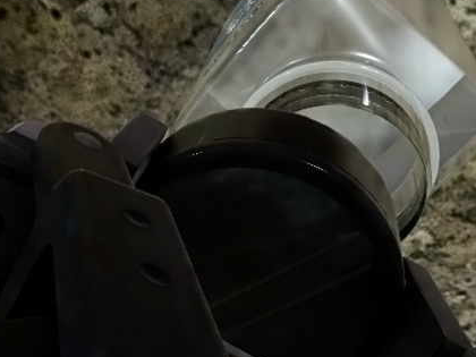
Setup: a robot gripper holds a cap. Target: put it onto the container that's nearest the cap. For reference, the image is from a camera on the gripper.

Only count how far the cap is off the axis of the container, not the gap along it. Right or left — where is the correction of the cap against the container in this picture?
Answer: Right
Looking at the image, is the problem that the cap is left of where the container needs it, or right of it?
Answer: It's left of it.
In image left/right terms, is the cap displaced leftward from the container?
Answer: Yes
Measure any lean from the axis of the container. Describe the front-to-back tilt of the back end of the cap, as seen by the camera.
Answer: Leaning toward the camera
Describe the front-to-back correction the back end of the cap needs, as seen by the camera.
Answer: Leaning away from the camera
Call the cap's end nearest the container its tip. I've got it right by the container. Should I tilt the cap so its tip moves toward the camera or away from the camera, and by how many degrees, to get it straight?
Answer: Tip toward the camera, 4°
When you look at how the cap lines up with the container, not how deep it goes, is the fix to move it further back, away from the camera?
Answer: Yes
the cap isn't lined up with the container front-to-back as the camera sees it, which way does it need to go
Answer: back, away from the camera
